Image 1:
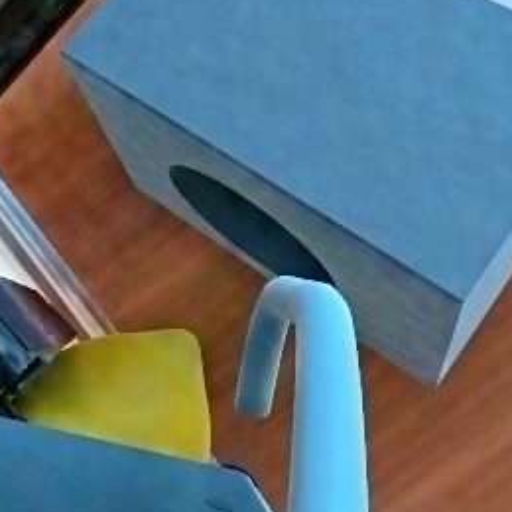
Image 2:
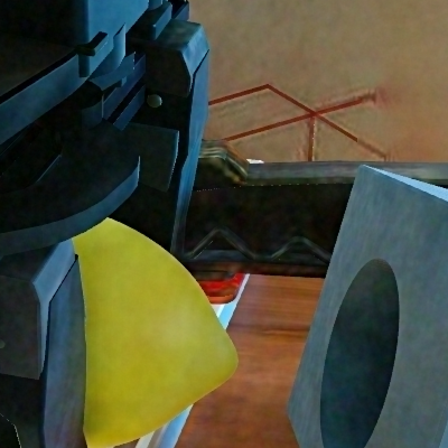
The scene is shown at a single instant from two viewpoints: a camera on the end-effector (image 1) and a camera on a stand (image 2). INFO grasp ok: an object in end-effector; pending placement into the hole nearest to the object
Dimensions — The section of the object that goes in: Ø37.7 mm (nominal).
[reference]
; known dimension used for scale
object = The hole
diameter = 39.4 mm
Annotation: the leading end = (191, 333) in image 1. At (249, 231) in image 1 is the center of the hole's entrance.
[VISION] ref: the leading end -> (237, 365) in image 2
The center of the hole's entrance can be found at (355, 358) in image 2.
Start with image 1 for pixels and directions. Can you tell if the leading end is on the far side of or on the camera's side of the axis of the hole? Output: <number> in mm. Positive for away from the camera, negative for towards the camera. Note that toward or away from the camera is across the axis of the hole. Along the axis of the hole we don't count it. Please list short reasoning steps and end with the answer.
Image 1: leading end at (191, 333), hole at (249, 231)
Image 2: leading end at (237, 365), hole at (355, 358)
Let g be the gap along the axis, d the offset away from image 1's camera, and s the offset to the right in image 1
s ≈ 3.0 mm
In image 1 it looks 22.5 mm out along the axis: 0.98 g + 0.22 d = 22.5
In image 2 it looks 5.7 mm across the axis (down is positive): 0.83 d + 0.55 s = 5.7
Solving: g = 21.9 mm, d = 4.9 mm
Answer: 4.9
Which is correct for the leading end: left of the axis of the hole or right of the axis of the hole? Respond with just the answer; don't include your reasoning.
right
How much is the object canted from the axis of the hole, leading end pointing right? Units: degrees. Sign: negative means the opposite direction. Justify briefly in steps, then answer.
Leading end at (191, 333)
20 mm back along its center line: (126, 418)
If it were straight, that would be at (127, 418)
The difference has a component of 1.4 px left
At about 5.45 px/mm, that's 1.4 / 5.45 = 0.3 mm
Its tail end leans asin(0.3 / 20) = 1° that way, so its leading end points right
Answer: 1
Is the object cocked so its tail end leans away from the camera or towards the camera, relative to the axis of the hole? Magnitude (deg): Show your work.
If it were straight, the object would be seen about 85° from end-on
It's seen about 84° from end-on
Its tail end leans 85 - 84 = 1° towards the camera, so its leading end points away from the camera
Answer: 1 degree towards
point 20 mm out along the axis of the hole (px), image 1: (187, 313)
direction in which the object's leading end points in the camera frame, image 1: [0.64, -0.74, 0.22]
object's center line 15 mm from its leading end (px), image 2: (155, 347)
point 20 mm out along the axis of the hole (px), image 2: (254, 336)
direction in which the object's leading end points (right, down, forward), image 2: [0.94, 0.26, 0.24]
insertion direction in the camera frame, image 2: [0.94, 0.25, 0.25]
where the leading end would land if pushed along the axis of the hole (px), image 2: (349, 388)
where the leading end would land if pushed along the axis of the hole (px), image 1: (258, 244)
